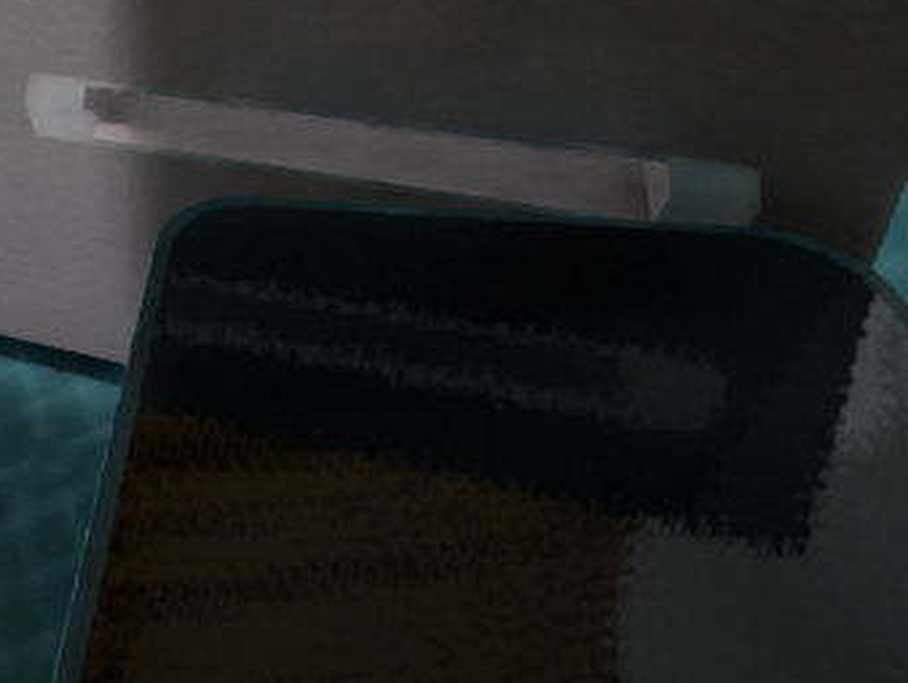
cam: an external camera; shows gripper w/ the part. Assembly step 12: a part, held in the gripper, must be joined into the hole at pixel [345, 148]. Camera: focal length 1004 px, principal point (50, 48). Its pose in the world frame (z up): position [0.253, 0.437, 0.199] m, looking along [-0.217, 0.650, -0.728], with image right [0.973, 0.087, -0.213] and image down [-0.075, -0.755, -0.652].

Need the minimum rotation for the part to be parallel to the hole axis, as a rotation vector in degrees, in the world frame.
[2, -4, -8]
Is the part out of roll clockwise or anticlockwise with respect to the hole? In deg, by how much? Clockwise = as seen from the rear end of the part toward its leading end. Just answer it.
Anticlockwise, 1°
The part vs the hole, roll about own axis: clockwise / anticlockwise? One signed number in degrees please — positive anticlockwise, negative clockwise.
1
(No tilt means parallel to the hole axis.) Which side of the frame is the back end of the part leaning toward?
Right
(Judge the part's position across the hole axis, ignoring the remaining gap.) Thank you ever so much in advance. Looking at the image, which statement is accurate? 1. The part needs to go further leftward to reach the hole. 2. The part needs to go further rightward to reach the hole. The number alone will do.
1
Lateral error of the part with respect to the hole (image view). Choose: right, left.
Right
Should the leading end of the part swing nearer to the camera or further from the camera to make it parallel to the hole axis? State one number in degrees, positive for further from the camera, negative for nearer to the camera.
-4
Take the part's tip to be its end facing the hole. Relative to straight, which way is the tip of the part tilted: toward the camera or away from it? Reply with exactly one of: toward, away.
away
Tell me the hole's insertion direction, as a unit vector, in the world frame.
[0.23, 0.91, -0.34]
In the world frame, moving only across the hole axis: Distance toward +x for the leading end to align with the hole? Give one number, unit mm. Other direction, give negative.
-18
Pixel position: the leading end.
(478, 233)
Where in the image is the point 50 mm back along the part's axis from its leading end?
(557, 581)
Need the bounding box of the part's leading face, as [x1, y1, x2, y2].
[205, 189, 798, 282]
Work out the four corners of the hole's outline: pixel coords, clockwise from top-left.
(79, 84), (678, 163), (662, 224), (83, 136)
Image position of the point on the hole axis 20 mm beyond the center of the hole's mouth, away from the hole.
(324, 233)
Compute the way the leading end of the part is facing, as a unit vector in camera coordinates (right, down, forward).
[0.23, -0.44, 0.87]
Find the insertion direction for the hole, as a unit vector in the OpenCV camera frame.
[0.37, -0.48, 0.79]
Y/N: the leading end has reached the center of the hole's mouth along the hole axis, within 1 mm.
No
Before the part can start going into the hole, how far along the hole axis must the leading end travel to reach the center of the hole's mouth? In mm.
15 mm
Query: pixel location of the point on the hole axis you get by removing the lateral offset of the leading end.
(330, 208)
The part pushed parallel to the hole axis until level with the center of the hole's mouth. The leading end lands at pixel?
(482, 168)
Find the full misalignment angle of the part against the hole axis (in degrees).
9°
